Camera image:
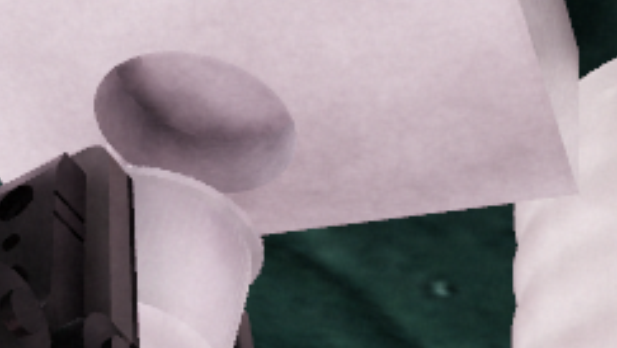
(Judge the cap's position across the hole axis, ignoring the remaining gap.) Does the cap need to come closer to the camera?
Yes.
